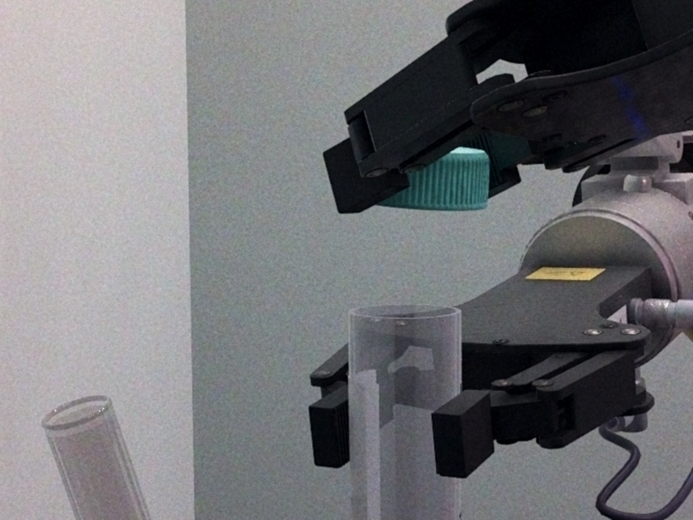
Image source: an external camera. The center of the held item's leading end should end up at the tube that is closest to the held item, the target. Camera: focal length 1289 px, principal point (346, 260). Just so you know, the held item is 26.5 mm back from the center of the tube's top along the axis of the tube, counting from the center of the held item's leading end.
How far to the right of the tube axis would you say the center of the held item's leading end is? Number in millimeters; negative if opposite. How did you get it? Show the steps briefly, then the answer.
Leading end at (419, 202), tube at (404, 310)
Gap along the axis ≈ 26.5 mm
Pushed straight on, it lands at (419, 307)
Its miss has a component of 15.0 px to the right
Scale that way ≈ 4.0 px/mm
Offset = 15.0 / 4.0 = 3.8 mm
Final answer: 3.8
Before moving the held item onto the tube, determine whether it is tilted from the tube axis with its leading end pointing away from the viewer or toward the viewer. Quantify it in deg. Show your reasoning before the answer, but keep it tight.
If it were straight, the held item would be seen about 88° from end-on
It's seen about 84° from end-on
Its top leans 88 - 84 = 4° toward the viewer, so its leading end points away from the viewer
Final answer: Away, 4 deg
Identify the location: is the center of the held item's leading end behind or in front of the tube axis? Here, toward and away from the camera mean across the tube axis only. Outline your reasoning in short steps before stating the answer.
Leading end at (419, 202), tube at (404, 310)
Gap along the axis ≈ 26.5 mm
Pushed straight on, it lands at (419, 307)
Its miss has a component of 2.5 px away from the viewer
Scale that way ≈ 0.47 px/mm
Offset = 2.5 / 0.47 = 5.3 mm
Final answer: Behind
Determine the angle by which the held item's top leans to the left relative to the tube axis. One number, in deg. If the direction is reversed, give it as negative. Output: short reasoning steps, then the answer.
Leading end at (419, 202)
10 mm back along its center line: (421, 162)
If it were straight, that would be at (419, 162)
The difference has a component of 2.8 px to the right
At about 4.01 px/mm, that's 2.8 / 4.01 = 0.7 mm
Its top leans asin(0.7 / 10) = 4° that way, so its leading end points to the left
Final answer: -4
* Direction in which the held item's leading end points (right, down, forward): [-0.06, 0.99, 0.15]
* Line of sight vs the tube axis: 83 deg
